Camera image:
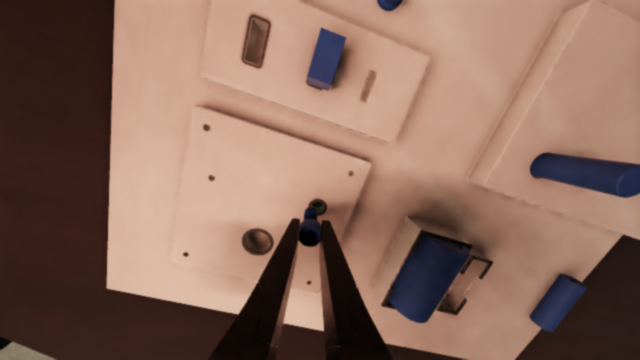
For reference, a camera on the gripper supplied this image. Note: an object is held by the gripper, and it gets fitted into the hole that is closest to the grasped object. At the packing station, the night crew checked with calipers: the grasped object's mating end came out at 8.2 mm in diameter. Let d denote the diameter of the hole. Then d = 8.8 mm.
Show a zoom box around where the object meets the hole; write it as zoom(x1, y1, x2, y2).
zoom(250, 170, 350, 270)
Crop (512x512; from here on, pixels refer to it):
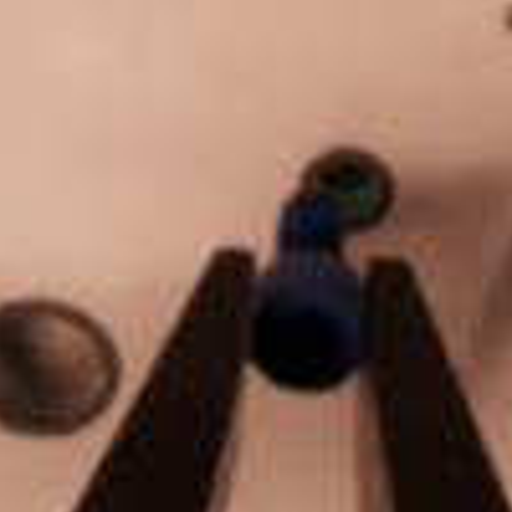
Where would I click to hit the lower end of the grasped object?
[309, 218]
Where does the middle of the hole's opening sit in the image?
[346, 192]
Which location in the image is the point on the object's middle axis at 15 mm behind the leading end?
[309, 278]
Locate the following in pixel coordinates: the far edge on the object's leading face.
[310, 247]
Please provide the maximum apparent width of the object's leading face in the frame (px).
63
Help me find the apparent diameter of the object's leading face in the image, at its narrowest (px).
58
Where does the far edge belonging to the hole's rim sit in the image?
[346, 223]
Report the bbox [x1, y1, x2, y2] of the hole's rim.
[312, 161, 379, 223]
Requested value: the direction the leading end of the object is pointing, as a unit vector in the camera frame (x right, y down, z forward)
[-0.04, -0.29, 0.96]
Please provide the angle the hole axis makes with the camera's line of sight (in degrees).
25
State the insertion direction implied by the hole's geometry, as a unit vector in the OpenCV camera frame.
[-0.04, -0.29, 0.96]
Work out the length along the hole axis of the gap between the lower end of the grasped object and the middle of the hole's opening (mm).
2.7
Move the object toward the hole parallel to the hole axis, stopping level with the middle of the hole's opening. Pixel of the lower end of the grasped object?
[310, 209]
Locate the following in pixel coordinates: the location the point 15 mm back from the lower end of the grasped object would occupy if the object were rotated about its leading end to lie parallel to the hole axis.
[309, 278]
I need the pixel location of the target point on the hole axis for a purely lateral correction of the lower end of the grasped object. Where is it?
[346, 201]
